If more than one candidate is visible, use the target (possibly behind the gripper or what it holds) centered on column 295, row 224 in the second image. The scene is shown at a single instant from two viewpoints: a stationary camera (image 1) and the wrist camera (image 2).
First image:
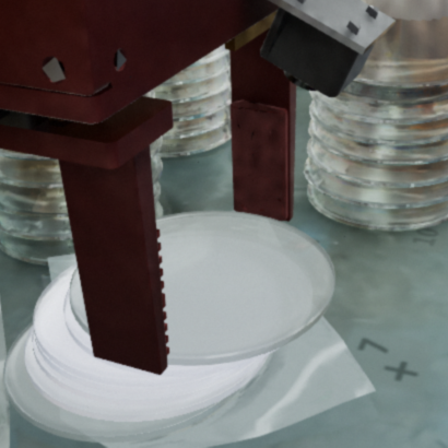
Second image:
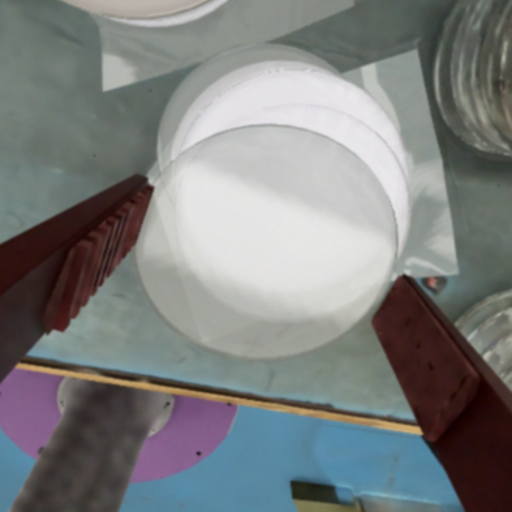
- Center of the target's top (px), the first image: [188, 289]
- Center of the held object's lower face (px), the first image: [203, 280]
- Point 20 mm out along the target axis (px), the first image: [184, 238]
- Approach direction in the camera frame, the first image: [0.01, 0.90, 0.44]
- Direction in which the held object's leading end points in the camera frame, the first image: [0.00, 0.89, 0.45]
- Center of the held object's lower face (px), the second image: [268, 254]
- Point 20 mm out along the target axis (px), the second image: [302, 249]
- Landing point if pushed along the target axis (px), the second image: [267, 241]
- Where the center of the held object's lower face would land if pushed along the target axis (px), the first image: [205, 306]
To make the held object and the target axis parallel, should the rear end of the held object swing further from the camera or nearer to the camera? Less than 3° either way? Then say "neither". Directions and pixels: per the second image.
neither
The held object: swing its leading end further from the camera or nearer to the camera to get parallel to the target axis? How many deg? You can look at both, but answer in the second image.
0°
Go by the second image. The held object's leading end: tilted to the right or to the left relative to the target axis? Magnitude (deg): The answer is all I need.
1° right
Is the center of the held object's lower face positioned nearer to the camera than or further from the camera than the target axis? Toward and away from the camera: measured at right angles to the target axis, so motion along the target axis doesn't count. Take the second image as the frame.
Further
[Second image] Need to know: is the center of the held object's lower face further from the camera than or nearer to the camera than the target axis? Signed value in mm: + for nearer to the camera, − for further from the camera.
-4.8
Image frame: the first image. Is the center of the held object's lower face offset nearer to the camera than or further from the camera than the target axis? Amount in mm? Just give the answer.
10.9 mm nearer
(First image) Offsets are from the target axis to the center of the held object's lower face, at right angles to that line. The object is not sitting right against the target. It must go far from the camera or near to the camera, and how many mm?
Far from the camera, by 10.9 mm.
